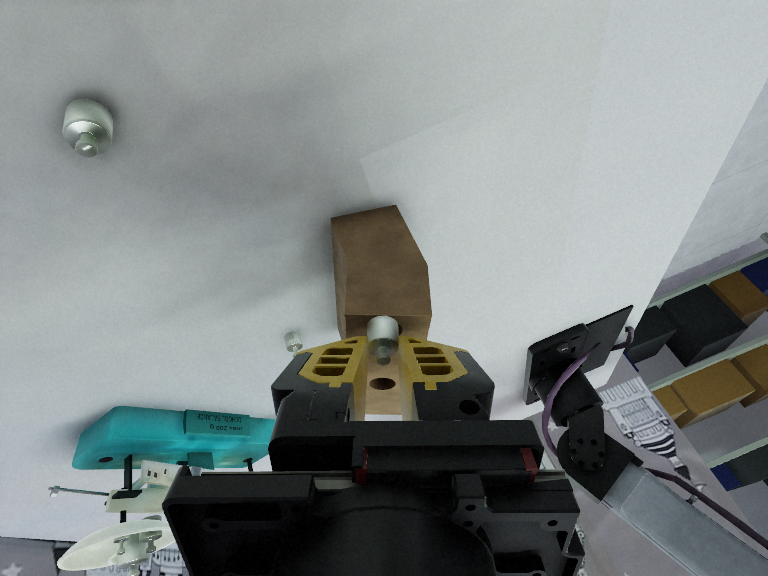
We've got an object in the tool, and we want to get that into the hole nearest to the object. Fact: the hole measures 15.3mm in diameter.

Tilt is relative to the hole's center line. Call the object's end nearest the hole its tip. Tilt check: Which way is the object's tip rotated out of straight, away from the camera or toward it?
The tip is rotated 5° away from the camera.
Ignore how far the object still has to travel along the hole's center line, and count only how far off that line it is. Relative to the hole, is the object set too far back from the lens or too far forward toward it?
Too far forward toward the lens, 5.5 mm.
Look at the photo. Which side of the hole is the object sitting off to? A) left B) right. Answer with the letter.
A
